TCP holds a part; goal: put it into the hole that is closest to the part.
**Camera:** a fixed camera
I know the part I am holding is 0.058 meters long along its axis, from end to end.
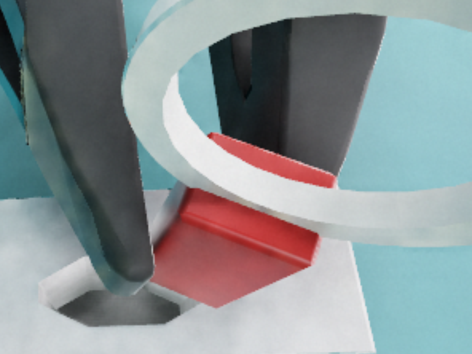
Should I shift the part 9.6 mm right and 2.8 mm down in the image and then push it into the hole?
No. That move goes the wrong way. Swing the part's top 5.2 degrees left, pivoting on its lower end. Shift the part 9.6 mm left and 2.8 mm down in the image. Then slide it straight in.
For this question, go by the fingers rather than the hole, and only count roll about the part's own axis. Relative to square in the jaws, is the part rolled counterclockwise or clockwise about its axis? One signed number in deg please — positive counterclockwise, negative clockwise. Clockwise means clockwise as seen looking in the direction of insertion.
-26.2
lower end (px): [187, 261]
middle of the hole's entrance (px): [123, 289]
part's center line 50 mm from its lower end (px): [411, 56]
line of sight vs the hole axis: 10.3 degrees
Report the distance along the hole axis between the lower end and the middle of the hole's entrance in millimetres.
Unclear when looking along the axis: roughly 6 to 17 mm. A look from the side would help.
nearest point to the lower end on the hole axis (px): [125, 280]
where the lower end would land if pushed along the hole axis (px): [179, 271]
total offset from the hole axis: 10.0 mm
